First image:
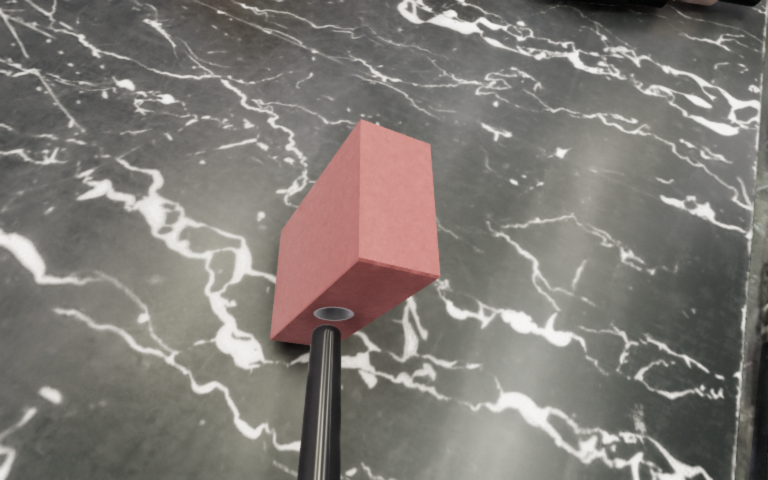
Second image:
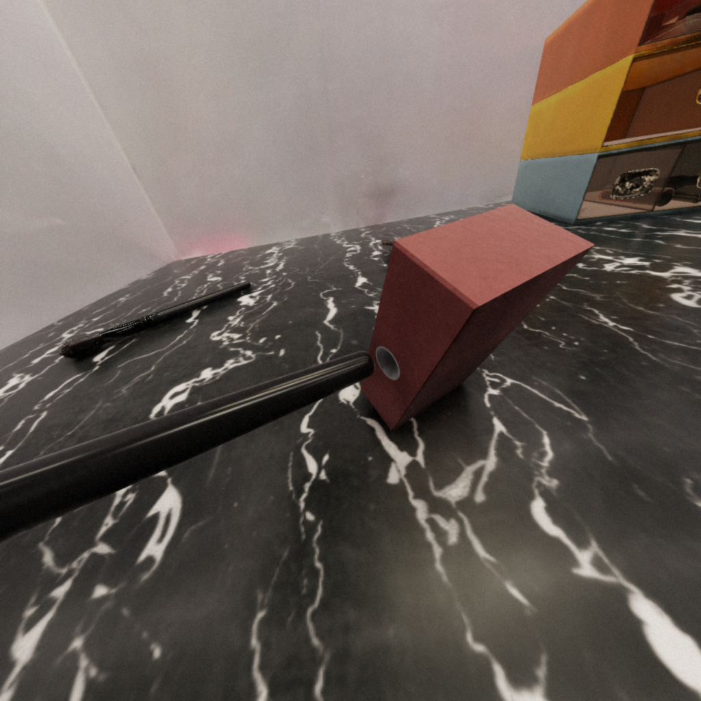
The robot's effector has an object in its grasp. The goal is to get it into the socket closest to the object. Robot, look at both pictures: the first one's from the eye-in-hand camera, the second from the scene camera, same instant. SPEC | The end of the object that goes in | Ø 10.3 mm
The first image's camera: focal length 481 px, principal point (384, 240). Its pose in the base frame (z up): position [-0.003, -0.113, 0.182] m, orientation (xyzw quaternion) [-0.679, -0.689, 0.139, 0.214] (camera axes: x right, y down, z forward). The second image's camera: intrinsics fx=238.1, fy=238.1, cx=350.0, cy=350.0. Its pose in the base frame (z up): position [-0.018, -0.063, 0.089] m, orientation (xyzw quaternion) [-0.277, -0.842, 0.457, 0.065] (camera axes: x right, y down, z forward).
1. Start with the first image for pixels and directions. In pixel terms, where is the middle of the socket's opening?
(333, 314)
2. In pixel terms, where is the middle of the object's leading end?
(326, 326)
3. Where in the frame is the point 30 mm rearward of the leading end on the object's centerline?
(322, 428)
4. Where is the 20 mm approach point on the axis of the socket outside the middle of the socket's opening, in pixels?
(331, 378)
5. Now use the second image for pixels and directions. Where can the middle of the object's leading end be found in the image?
(371, 361)
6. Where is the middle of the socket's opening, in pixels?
(387, 363)
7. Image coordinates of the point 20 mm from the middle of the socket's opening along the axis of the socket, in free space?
(335, 391)
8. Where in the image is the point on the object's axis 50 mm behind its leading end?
(201, 428)
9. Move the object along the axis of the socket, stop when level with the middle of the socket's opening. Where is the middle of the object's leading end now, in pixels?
(383, 355)
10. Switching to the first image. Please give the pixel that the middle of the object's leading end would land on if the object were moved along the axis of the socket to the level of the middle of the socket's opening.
(327, 311)
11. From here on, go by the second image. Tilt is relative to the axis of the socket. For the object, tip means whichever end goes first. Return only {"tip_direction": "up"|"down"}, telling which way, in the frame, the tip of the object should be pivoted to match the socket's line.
{"tip_direction": "up"}
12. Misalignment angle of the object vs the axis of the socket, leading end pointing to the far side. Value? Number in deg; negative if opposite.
+5
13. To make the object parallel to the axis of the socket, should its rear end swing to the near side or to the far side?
Far side
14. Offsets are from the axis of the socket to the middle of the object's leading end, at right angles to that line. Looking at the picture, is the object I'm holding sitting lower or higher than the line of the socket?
higher
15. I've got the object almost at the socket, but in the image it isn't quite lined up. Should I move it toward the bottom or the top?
bottom
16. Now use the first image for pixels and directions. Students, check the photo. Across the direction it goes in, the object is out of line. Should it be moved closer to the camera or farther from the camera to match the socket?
Farther
